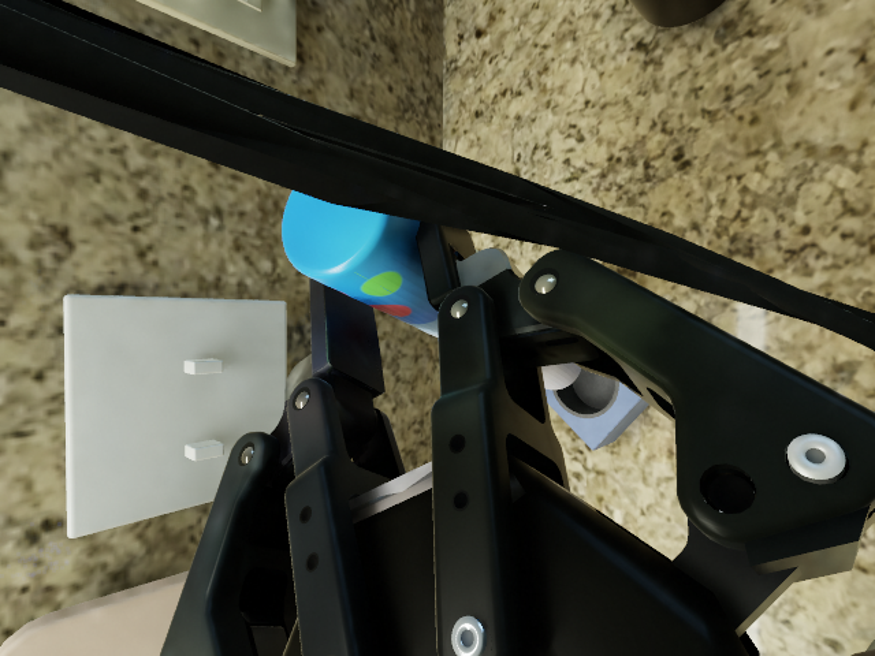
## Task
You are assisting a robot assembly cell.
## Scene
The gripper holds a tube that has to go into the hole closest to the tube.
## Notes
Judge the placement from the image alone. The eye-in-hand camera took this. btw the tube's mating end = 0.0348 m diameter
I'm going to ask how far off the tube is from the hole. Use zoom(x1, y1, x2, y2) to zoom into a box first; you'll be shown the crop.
zoom(480, 290, 650, 460)
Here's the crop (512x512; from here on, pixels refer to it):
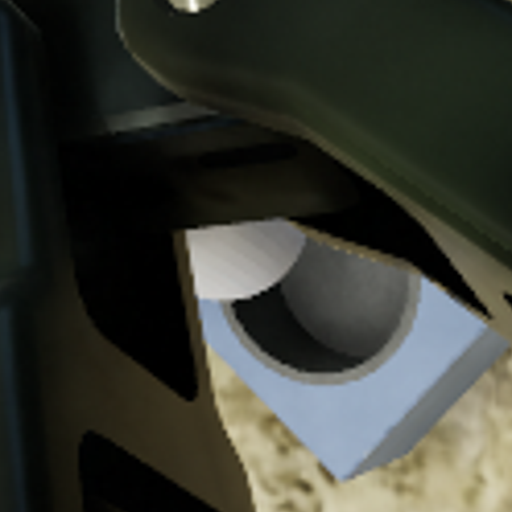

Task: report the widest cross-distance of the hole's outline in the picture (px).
199

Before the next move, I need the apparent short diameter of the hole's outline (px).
180

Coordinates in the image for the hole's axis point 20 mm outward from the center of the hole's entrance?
(265, 284)

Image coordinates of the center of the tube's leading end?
(225, 218)

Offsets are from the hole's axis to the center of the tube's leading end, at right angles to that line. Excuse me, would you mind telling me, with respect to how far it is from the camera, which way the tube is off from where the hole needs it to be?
Too far from the camera

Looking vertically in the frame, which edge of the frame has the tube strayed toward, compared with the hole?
The top edge

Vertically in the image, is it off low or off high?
High

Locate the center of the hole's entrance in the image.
(312, 275)

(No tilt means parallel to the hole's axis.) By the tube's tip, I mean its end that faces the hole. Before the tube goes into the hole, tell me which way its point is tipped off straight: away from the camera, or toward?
Away

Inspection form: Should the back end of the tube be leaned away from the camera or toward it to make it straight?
The back end should be leaned 17° away from the camera.

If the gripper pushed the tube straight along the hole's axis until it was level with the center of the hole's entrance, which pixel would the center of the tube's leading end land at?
(248, 215)

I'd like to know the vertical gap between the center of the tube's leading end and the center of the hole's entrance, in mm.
10
